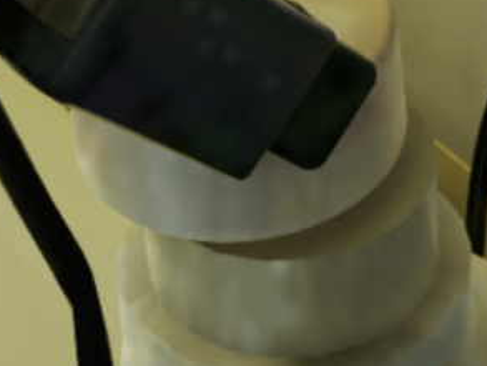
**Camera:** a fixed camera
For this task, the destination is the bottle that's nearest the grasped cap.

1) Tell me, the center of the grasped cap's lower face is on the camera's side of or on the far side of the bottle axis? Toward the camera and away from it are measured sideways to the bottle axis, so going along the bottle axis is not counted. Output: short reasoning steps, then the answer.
Leading end at (240, 134), bottle at (286, 159)
Gap along the axis ≈ 3.3 mm
Pushed straight on, it lands at (241, 148)
Its miss has a component of 14.7 px away from the camera
Scale that way ≈ 3.47 px/mm
Offset = 14.7 / 3.47 = 4.2 mm
=> far side
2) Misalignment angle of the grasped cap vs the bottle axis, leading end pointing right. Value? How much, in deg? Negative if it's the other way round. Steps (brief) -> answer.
Leading end at (240, 134)
10 mm back along its center line: (236, 93)
If it were straight, that would be at (237, 92)
The difference has a component of 1.3 px left
At about 5.45 px/mm, that's 1.3 / 5.45 = 0.2 mm
Its tail end leans asin(0.2 / 10) = 1° that way, so its leading end points right
=> 1
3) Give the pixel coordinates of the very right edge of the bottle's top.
(436, 149)
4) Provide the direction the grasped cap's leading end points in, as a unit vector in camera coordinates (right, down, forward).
[0.11, 0.72, 0.68]
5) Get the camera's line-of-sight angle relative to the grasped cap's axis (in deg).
50°
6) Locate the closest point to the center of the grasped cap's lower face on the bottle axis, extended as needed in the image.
(285, 146)
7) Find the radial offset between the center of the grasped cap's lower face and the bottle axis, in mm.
9.1 mm
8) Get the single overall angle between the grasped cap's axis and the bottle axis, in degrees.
1°
